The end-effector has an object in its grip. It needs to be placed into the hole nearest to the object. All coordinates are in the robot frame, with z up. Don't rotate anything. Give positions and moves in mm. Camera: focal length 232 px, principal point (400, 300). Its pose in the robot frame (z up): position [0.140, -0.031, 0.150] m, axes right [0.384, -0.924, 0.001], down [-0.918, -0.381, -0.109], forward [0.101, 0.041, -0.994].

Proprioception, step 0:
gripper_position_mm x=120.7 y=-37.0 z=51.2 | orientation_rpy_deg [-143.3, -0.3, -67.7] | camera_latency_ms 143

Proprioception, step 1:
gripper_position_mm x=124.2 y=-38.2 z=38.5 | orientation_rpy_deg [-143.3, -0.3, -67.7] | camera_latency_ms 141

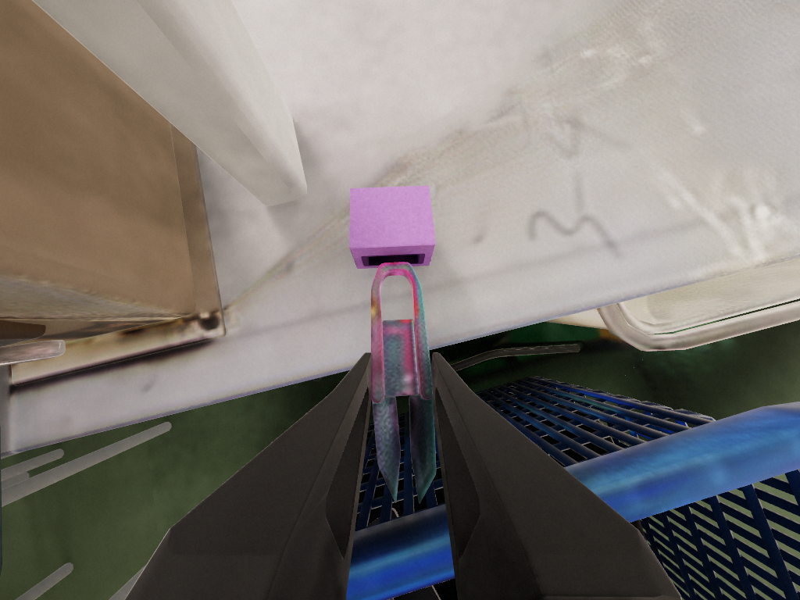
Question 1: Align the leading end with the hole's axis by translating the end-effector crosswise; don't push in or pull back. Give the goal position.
x=123.6 y=-37.8 z=36.9

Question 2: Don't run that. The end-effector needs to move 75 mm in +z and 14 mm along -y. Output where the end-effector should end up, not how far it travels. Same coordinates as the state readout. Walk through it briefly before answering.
Now at x=124.2 y=-38.2 z=38.5
Move by x=0.0 y=-14.0 z=75.0
x: 124.2 + 0.0 = 124.2
y: -38.2 - 14.0 = -52.2
z: 38.5 + 75.0 = 113.5
=> x=124.2 y=-52.2 z=113.5

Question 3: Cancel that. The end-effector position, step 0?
x=120.7 y=-37.0 z=51.2

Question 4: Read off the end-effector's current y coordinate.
-38.2
